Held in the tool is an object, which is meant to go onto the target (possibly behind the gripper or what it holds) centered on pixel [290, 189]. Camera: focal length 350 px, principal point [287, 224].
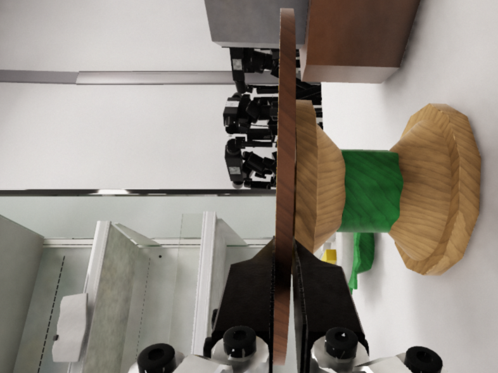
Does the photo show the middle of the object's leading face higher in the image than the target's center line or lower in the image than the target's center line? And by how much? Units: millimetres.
3.1 mm lower
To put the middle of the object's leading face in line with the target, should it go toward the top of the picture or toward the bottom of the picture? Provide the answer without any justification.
Up
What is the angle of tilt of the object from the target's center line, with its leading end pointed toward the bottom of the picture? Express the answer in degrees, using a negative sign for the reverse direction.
+1
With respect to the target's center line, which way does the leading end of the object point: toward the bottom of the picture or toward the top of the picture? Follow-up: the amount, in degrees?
1 degree down
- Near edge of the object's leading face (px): [294, 197]
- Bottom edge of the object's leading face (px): [282, 347]
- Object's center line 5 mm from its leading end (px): [276, 194]
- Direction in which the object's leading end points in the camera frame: [1.00, 0.02, 0.03]
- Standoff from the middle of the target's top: 3.6 mm
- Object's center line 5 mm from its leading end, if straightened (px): [276, 194]
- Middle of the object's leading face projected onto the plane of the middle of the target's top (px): [293, 195]
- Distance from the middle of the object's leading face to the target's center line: 28.1 mm
